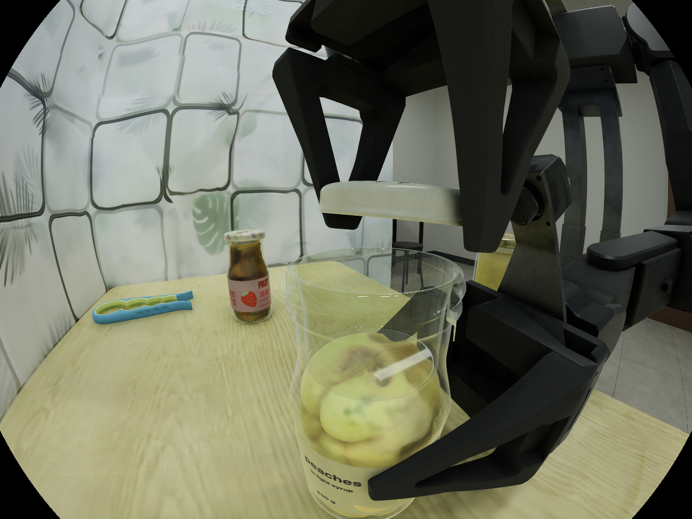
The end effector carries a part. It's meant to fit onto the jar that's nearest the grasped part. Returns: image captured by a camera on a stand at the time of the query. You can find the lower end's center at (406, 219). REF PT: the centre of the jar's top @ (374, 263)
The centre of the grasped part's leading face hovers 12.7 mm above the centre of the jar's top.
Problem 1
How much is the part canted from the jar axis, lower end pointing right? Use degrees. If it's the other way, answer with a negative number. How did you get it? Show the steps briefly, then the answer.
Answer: Lower end at (406, 219)
10 mm back along its center line: (409, 189)
If it were straight, that would be at (407, 189)
The difference has a component of 2.0 px right
At about 2.96 px/mm, that's 2.0 / 2.96 = 0.7 mm
Its top leans asin(0.7 / 10) = 4° that way, so its lower end points left
Answer: -4
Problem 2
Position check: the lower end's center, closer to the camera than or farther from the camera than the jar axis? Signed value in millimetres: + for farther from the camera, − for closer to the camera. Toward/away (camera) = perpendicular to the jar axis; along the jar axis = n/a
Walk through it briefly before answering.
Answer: Lower end at (406, 219), jar at (374, 263)
Gap along the axis ≈ 12.7 mm
Pushed straight on, it lands at (405, 255)
Its miss has a component of 8.3 px farther from the camera
Scale that way ≈ 0.71 px/mm
Offset = 8.3 / 0.71 = 11.7 mm
Answer: 11.7
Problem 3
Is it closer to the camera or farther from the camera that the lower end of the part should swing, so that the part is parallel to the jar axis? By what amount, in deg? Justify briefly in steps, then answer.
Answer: If it were straight, the part would be seen about 85° from end-on
It's seen about 89° from end-on
Its top leans 89 - 85 = 4° farther from the camera, so its lower end points closer to the camera
Answer: Farther, 4°
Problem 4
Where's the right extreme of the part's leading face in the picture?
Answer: (489, 228)
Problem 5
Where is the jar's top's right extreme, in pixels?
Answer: (461, 266)
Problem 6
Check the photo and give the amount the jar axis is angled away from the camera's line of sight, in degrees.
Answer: 76°
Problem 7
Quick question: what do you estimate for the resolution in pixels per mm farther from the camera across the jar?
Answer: 0.8
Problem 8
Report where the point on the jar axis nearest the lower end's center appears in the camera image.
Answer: (375, 221)
